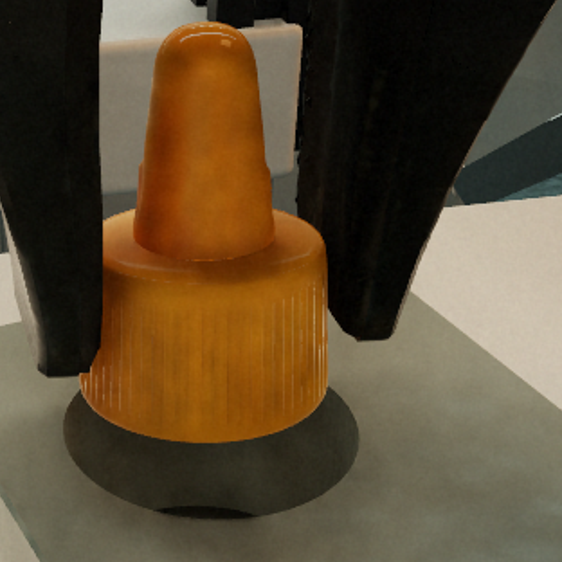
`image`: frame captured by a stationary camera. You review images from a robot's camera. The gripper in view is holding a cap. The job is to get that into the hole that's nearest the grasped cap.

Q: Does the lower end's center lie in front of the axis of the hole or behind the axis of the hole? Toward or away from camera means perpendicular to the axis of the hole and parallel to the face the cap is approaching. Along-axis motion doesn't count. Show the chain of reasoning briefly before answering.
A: Lower end at (202, 383), hole at (209, 426)
Gap along the axis ≈ 4.2 mm
Pushed straight in, it lands at (201, 410)
Its miss has a component of 15.3 px away from the viewer
Scale that way ≈ 4.45 px/mm
Offset = 15.3 / 4.45 = 3.4 mm
=> Behind
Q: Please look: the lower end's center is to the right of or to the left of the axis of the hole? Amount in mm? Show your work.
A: Lower end at (202, 383), hole at (209, 426)
Gap along the axis ≈ 4.2 mm
Pushed straight in, it lands at (201, 410)
Its miss has a component of 9.4 px to the left
Scale that way ≈ 7.83 px/mm
Offset = 9.4 / 7.83 = 1.2 mm
=> Left, 1.2 mm
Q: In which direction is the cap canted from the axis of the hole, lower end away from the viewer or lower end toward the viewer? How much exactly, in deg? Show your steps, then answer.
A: If it were straight, the cap would be seen about 57° from end-on
It's seen about 63° from end-on
Its upper end leans 63 - 57 = 6° away from the viewer, so its lower end points toward the viewer
=> Toward, 6°
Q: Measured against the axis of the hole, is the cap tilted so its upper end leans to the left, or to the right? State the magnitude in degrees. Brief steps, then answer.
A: Lower end at (202, 383)
30 mm back along its center line: (204, 158)
If it were straight, that would be at (210, 169)
The difference has a component of 7.4 px to the left
At about 8.54 px/mm, that's 7.4 / 8.54 = 0.9 mm
Its upper end leans asin(0.9 / 30) = 2° that way, so its lower end points to the right
=> Left, 2°
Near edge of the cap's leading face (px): (198, 444)
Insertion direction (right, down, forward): [0.02, 0.85, 0.53]
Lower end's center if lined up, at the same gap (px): (211, 399)
